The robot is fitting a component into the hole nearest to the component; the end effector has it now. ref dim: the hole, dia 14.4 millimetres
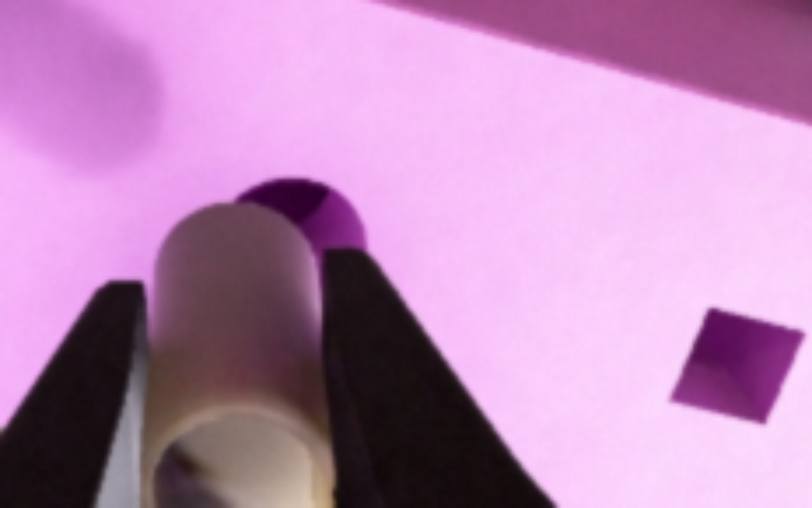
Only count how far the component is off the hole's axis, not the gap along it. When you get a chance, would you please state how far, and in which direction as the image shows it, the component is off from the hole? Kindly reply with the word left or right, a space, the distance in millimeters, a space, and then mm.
left 5 mm
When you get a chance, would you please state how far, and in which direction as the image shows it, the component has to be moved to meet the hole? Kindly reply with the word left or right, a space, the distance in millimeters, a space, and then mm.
right 5 mm
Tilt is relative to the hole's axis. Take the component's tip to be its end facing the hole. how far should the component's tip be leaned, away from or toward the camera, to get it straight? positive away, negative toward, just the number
-2°
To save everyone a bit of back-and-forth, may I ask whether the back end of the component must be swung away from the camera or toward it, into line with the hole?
Away
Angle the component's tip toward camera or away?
toward
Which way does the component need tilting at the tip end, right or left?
Left
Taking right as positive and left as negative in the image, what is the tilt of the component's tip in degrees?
6°
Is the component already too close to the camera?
Yes
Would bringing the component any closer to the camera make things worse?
Yes
